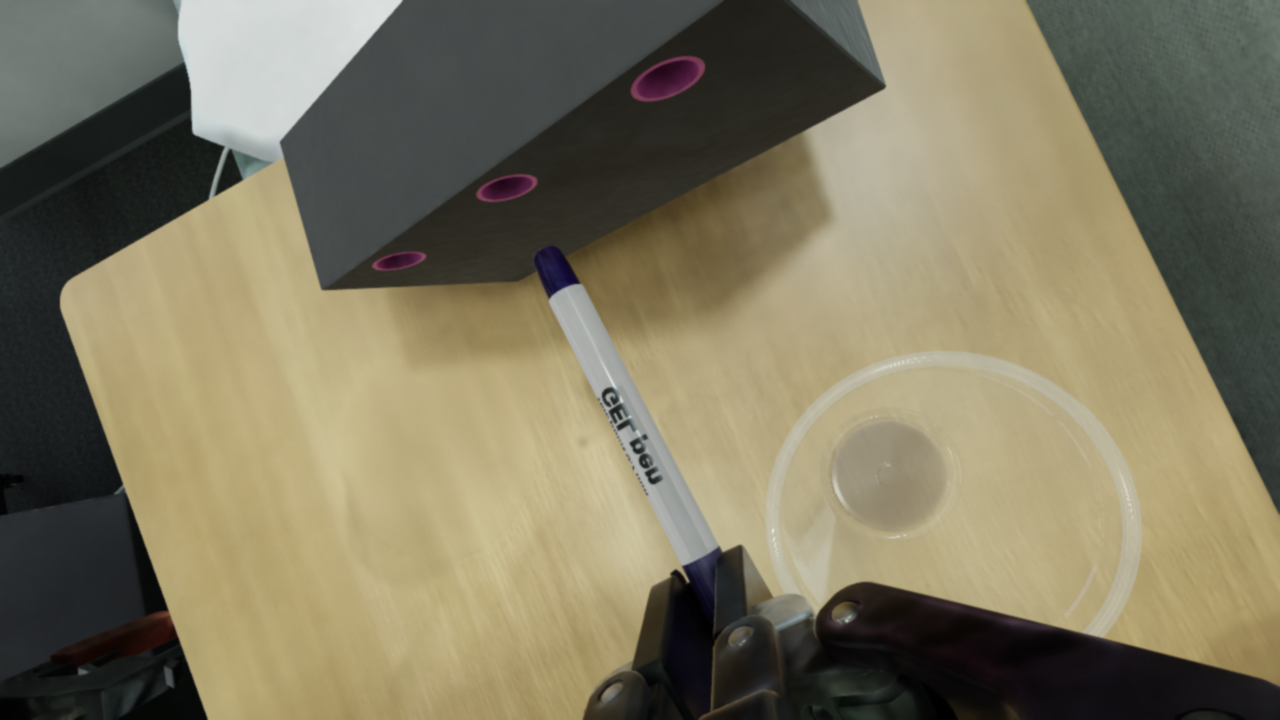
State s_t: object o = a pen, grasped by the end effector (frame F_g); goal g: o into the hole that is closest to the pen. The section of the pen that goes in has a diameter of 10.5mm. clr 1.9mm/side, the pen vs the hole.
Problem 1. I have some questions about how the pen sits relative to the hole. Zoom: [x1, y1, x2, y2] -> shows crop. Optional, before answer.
[340, 100, 670, 430]
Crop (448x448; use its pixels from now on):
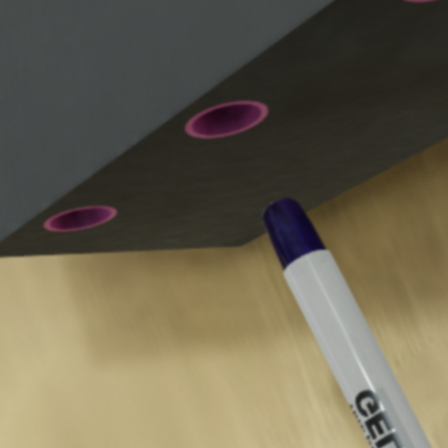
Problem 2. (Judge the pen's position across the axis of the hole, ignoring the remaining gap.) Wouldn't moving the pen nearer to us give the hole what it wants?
Yes
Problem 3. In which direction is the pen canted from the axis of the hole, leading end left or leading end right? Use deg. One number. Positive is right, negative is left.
-9
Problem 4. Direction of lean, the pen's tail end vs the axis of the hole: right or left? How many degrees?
right, 9°
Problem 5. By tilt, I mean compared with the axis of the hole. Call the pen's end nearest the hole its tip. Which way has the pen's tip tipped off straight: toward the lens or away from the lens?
Away from the lens, by 10°.
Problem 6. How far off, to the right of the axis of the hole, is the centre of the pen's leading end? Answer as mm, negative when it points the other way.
+4.7
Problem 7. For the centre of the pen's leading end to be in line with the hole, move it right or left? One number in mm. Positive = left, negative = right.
+4.7
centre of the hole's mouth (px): (227, 120)
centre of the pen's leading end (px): (276, 203)
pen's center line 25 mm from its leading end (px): (329, 309)
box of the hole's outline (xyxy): [191, 104, 261, 135]
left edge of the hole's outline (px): (192, 129)
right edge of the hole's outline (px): (261, 111)
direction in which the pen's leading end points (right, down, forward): [-0.45, -0.87, 0.19]
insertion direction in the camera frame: [-0.29, -0.96, 0.05]
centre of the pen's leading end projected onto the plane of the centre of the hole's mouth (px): (250, 117)
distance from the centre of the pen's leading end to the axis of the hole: 5.1 mm
